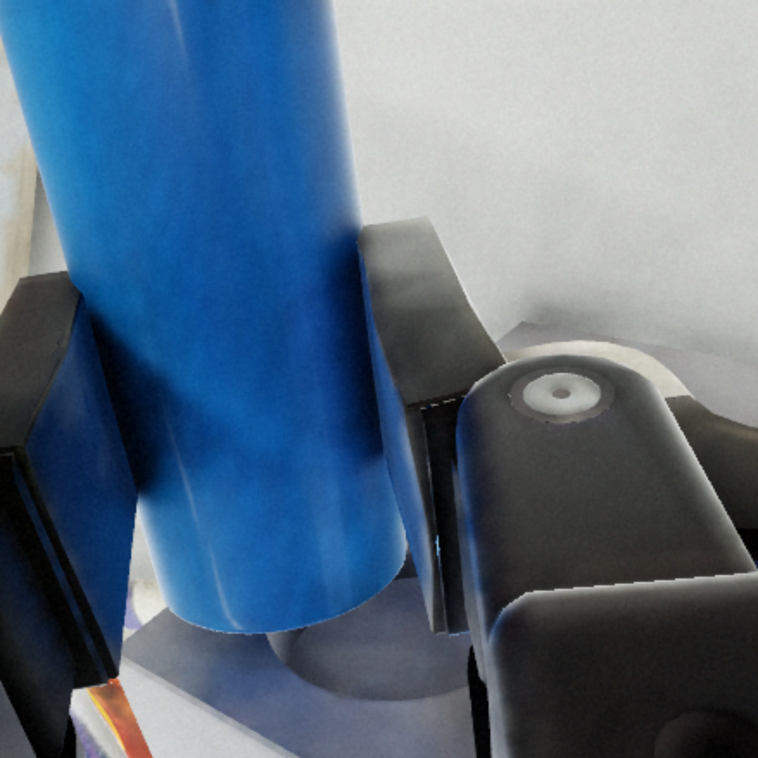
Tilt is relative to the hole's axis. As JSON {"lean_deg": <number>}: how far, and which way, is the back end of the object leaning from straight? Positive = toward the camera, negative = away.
{"lean_deg": -8.8}
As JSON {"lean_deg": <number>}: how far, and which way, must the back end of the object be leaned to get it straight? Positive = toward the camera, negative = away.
{"lean_deg": 8.8}
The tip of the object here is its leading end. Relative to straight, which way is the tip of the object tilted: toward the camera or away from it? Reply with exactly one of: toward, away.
toward
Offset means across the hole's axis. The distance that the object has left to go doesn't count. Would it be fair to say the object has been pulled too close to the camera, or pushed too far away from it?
pushed
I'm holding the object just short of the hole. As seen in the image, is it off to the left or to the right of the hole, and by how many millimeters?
To the left, 13.1 mm
